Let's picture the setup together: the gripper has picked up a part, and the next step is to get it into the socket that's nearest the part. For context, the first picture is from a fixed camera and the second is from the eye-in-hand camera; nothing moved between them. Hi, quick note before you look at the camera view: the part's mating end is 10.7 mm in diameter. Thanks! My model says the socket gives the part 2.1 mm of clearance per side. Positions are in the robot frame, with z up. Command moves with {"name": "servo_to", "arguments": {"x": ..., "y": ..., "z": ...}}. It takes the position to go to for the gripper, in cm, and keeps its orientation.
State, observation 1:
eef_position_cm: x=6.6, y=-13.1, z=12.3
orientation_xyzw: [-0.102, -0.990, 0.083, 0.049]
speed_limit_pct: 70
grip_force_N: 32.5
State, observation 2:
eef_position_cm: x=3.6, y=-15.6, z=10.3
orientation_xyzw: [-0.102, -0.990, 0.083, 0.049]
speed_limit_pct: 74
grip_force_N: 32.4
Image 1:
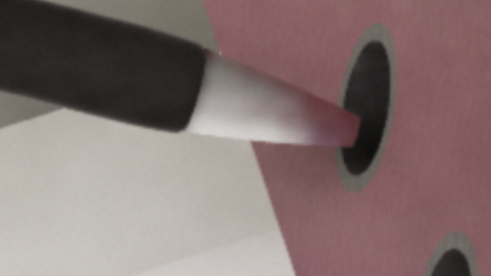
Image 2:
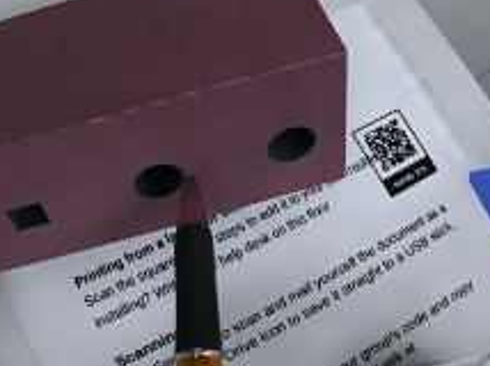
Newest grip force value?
32.4 N
